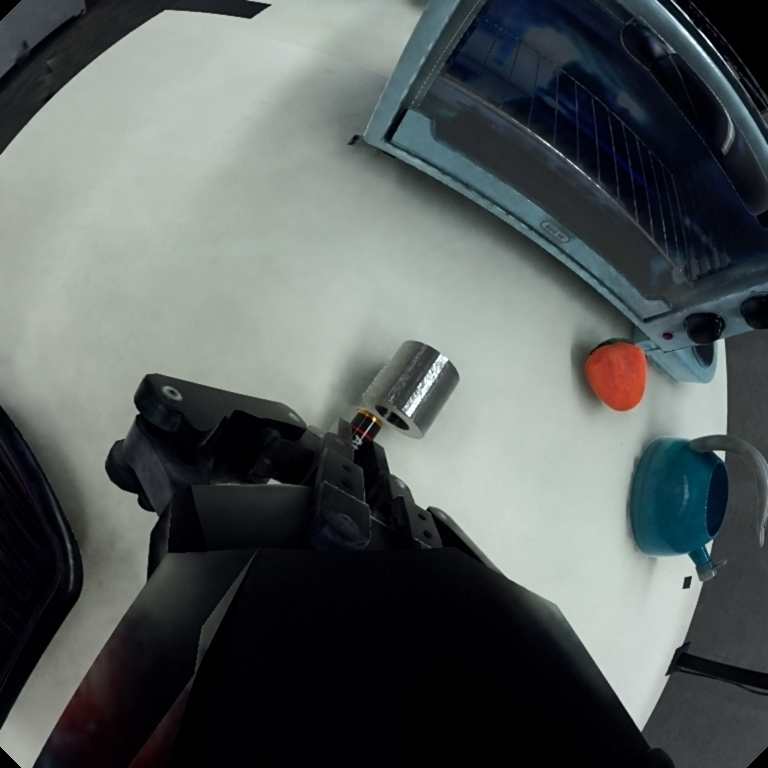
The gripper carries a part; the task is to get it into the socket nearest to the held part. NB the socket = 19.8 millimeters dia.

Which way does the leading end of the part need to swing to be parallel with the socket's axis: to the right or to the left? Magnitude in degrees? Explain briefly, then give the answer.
Leading end at [371, 417]
10 mm back along its center line: [359, 433]
If it were straight, that would be at [359, 433]
The difference has a component of 0.2 px to the right
At about 2.11 px/mm, that's 0.2 / 2.11 = 0.1 mm
Its tail end leans asin(0.1 / 10) = 1° that way, so its leading end points to the left
So: Right, 1°
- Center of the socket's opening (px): [392, 418]
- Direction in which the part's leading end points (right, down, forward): [0.55, -0.77, 0.32]
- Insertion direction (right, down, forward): [0.56, -0.76, 0.32]
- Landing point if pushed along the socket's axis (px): [376, 409]
